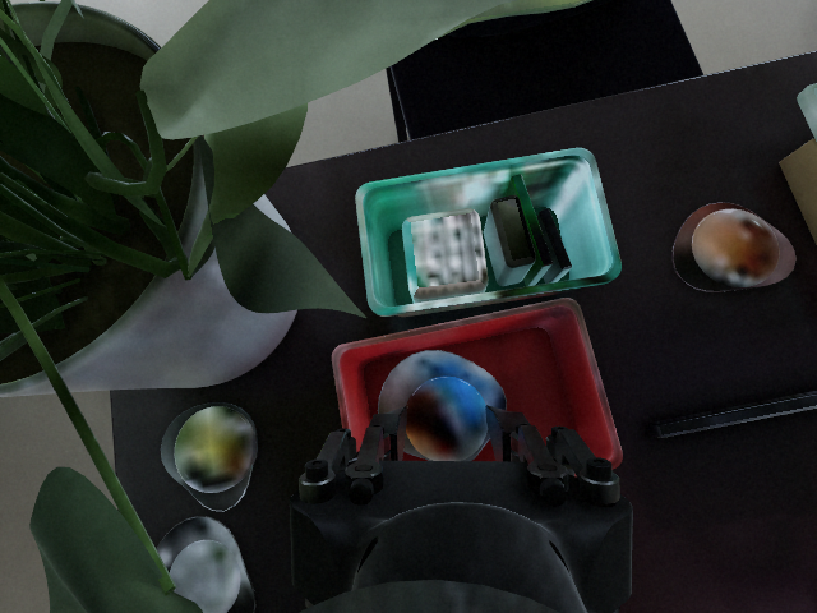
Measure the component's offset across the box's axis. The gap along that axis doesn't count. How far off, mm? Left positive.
16.0 mm
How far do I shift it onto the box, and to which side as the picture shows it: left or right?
16.0 mm to the right
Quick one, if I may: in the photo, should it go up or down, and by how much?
Up, 1.0 mm
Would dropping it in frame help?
No
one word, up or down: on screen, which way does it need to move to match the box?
up
